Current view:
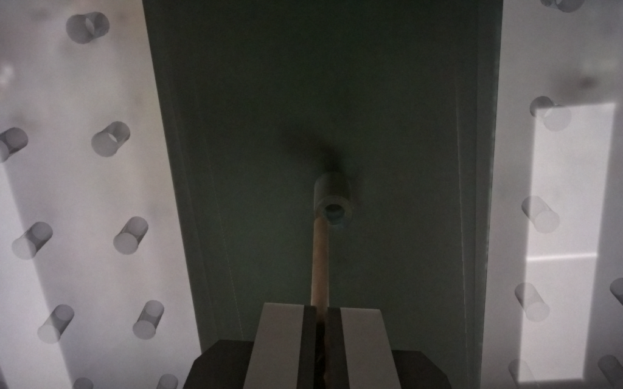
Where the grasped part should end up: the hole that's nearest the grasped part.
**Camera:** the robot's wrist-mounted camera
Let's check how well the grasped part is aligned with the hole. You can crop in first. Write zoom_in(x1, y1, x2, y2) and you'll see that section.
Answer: zoom_in(210, 100, 440, 330)
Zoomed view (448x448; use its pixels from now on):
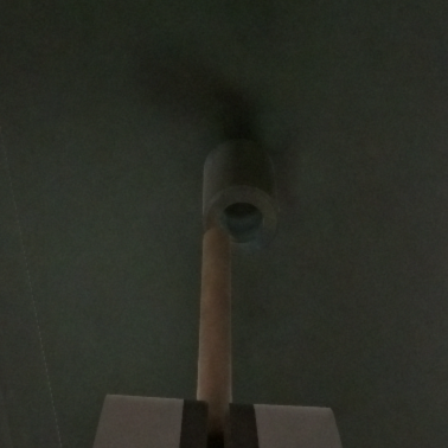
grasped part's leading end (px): (217, 238)
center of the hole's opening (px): (241, 222)
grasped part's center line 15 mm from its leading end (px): (215, 335)
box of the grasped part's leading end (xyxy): [203, 226, 230, 250]
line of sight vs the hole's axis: 25°
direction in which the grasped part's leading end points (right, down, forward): [0.02, -0.47, 0.88]
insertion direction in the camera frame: [0.01, -0.38, 0.92]

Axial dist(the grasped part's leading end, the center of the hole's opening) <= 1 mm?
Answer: no
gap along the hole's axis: 12.1 mm
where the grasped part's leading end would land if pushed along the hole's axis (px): (216, 186)
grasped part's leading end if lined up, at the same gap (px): (244, 277)

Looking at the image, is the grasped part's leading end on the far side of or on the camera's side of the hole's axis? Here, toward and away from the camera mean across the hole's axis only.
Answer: camera's side

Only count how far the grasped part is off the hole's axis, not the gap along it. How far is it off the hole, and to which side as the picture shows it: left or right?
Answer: 2.4 mm to the left

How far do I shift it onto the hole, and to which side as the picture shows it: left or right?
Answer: 2.4 mm to the right

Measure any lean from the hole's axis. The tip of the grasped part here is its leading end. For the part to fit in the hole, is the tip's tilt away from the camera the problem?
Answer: No

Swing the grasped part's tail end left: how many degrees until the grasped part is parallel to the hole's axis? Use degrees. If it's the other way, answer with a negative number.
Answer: -1
